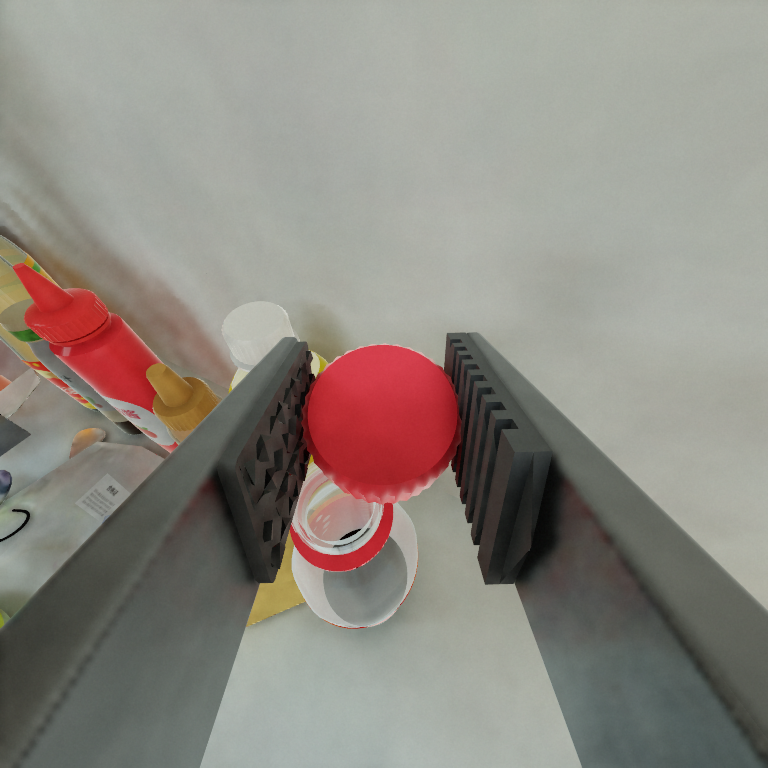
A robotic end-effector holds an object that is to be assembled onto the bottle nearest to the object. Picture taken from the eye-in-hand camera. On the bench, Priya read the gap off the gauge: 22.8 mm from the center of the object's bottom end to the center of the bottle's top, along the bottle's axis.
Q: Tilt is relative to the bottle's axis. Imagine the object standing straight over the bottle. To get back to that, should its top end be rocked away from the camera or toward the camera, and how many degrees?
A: Away from the camera, 11 degrees.
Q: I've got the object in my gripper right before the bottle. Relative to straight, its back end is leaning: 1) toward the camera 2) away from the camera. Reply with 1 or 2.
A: 1
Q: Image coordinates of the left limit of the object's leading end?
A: (317, 448)
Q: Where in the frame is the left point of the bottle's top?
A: (288, 506)
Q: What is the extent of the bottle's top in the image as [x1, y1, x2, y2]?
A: [289, 453, 381, 547]
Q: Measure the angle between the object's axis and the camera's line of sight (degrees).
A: 17
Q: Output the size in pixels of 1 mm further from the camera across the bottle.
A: 3.7
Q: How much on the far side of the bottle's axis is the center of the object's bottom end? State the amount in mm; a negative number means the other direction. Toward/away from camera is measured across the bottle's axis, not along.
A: 3.9
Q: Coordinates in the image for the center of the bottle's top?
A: (335, 496)
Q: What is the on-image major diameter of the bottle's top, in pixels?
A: 98
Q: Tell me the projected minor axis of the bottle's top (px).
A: 88
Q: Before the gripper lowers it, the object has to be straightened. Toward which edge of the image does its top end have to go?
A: Right
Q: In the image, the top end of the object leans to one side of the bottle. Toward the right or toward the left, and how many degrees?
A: Toward the left, 3°
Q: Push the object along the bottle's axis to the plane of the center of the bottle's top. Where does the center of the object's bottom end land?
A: (383, 472)
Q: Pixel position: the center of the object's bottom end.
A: (383, 434)
